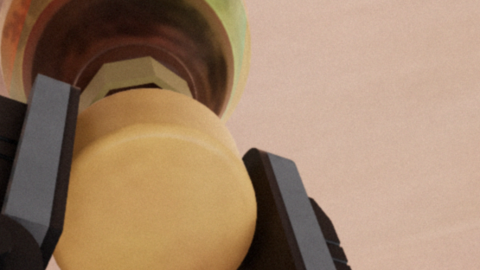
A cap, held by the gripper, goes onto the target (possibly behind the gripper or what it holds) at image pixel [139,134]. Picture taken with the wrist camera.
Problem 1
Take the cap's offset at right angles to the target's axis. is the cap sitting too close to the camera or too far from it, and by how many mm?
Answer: too close to the camera, 5.3 mm
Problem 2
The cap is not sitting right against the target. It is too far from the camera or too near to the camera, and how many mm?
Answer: Too near to the camera, by 5.3 mm.
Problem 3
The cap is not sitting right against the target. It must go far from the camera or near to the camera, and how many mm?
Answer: Far from the camera, by 5.3 mm.
